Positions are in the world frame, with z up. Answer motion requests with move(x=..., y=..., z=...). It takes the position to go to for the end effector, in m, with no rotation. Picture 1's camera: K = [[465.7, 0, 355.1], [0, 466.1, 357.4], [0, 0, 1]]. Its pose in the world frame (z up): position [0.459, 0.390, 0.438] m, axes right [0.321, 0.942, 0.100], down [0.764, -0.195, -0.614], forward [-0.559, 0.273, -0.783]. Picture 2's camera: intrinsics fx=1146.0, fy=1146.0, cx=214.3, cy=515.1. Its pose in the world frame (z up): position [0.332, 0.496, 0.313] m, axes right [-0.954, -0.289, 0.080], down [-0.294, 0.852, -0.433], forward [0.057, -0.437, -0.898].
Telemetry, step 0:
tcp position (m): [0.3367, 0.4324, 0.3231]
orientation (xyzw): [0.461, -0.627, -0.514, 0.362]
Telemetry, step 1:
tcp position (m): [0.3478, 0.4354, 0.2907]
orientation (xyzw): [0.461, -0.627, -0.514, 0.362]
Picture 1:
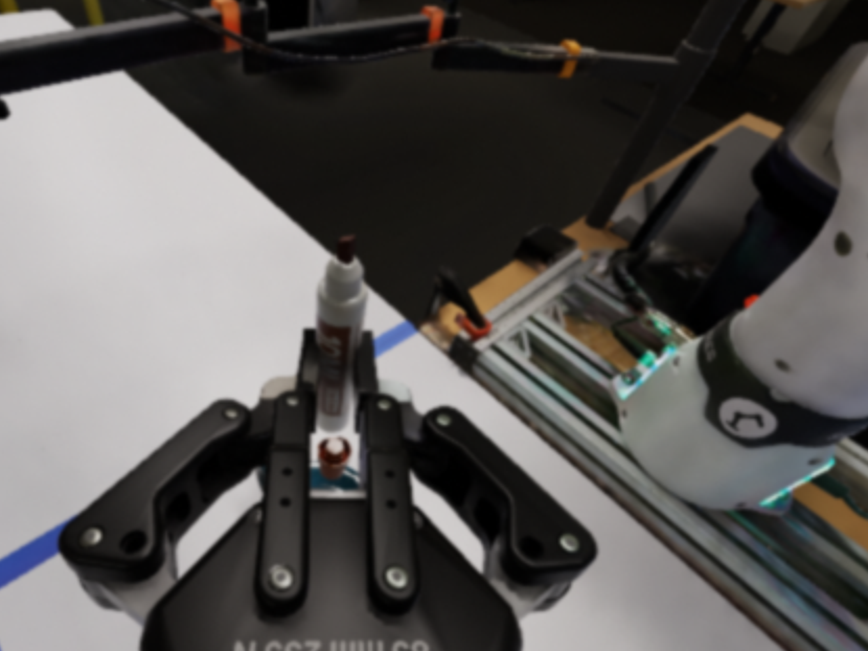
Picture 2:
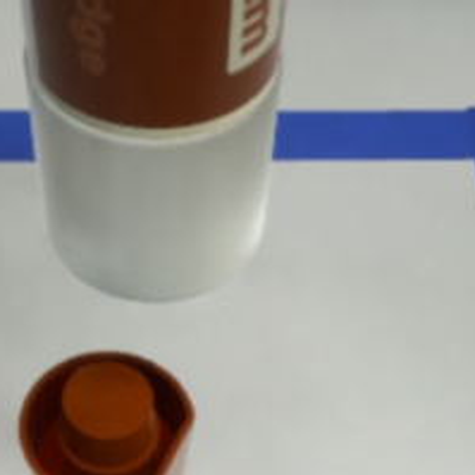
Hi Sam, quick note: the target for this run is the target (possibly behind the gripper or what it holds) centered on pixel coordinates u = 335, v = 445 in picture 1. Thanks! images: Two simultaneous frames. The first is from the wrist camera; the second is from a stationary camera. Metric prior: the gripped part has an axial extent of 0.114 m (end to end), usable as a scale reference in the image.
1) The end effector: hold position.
move(x=0.3478, y=0.4354, z=0.2907)
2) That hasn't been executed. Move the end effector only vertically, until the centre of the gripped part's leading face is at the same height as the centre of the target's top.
move(x=0.3478, y=0.4354, z=0.2646)
